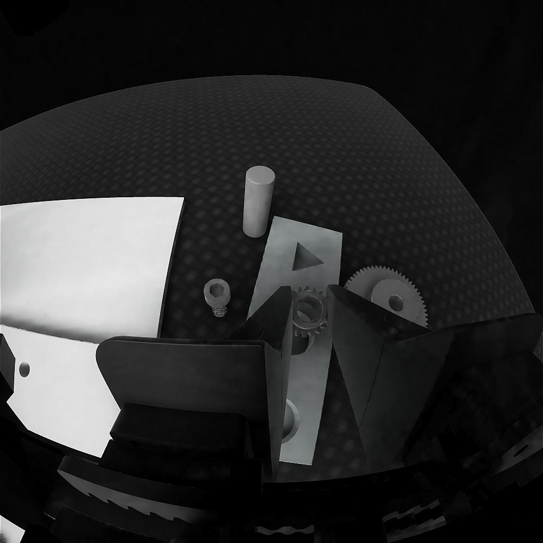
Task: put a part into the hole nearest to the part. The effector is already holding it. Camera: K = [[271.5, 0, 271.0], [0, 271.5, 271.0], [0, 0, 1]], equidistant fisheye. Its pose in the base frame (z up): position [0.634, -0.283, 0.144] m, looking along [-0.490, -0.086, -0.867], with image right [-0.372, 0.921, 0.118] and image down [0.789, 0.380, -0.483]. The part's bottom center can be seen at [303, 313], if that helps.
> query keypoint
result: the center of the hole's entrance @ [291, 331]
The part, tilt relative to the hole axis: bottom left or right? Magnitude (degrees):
7° right
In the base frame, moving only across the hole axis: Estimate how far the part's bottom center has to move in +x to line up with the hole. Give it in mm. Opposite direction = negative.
+7.2
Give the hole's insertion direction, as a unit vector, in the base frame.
[0.00, 0.00, -1.00]
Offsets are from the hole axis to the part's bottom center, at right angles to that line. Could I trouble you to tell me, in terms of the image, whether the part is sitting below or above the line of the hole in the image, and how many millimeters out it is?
Above, 6.2 mm
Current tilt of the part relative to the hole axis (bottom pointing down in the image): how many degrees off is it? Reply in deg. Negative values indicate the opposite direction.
-16
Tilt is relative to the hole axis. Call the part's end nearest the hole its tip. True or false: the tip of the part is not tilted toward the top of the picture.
False
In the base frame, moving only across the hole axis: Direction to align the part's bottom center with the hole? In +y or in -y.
-y
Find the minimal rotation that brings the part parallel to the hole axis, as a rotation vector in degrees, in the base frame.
[-1, -17, 0]
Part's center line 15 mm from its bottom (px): [307, 310]
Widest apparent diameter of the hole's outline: 48 px
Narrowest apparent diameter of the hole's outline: 45 px
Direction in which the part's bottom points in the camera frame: [0.01, 0.23, 0.97]
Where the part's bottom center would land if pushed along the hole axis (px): [299, 320]
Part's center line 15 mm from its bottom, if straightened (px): [311, 301]
